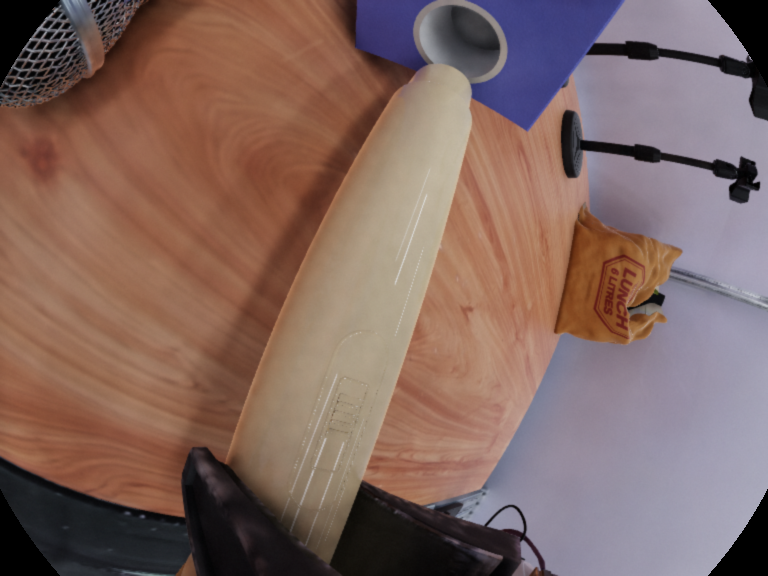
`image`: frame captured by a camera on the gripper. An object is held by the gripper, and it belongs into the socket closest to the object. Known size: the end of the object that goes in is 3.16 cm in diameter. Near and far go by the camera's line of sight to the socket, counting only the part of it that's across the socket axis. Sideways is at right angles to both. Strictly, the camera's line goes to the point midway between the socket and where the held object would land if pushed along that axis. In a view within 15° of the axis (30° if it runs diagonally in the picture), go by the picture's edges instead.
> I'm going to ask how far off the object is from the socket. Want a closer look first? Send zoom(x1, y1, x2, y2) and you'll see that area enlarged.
zoom(160, 0, 610, 450)
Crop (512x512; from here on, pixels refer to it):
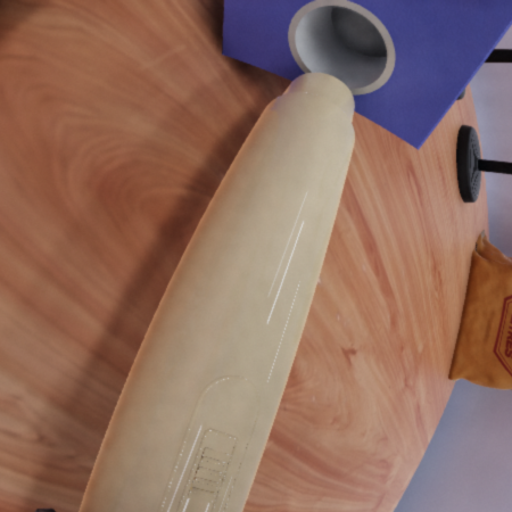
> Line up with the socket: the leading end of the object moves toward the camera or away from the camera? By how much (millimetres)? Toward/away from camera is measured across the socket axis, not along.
Toward, 21 mm
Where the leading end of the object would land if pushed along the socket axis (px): (324, 95)
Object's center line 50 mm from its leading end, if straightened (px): (249, 184)
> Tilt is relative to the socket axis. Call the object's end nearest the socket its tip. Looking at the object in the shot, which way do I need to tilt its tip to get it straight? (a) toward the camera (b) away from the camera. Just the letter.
a
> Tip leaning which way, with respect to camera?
Away from the camera.
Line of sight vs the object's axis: 34°
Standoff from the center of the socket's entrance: 3 mm
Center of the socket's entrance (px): (339, 48)
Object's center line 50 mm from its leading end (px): (282, 192)
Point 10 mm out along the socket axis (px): (327, 59)
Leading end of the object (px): (321, 99)
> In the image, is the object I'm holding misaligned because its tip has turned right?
No
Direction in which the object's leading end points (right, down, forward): [0.33, -0.90, 0.27]
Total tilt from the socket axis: 12°
